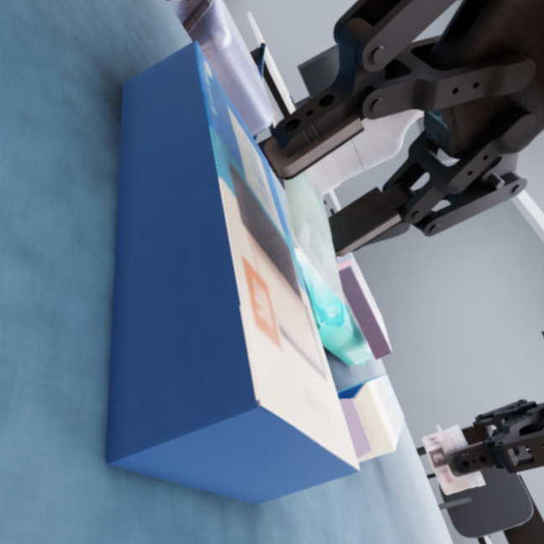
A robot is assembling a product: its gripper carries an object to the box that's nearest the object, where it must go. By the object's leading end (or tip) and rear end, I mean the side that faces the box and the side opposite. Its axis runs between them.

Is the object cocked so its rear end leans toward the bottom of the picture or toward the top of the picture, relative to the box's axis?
Down
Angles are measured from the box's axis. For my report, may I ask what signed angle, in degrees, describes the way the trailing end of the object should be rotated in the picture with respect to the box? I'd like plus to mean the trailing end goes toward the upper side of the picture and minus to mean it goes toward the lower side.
+2°
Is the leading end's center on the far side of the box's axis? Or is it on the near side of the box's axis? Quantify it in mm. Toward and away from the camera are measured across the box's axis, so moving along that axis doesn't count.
Can't tell exactly from this view: somewhere between 9.0 mm to the near side and 2.0 mm to the far side. I'd look again from closer, or from another side.
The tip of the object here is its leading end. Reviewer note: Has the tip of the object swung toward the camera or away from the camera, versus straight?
The tip has swung 7° away from the camera.
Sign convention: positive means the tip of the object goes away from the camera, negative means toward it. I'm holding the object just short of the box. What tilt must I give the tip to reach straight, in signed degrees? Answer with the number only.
-7
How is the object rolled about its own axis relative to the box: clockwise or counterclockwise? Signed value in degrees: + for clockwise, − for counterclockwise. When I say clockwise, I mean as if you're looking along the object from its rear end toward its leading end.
0
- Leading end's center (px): (306, 205)
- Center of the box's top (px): (267, 223)
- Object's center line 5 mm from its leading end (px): (316, 201)
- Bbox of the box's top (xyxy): [195, 38, 362, 470]
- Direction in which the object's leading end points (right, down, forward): [-0.88, 0.34, 0.33]
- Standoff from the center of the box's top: 20.6 mm
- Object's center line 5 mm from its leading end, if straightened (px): (316, 201)
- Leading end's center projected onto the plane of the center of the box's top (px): (267, 224)
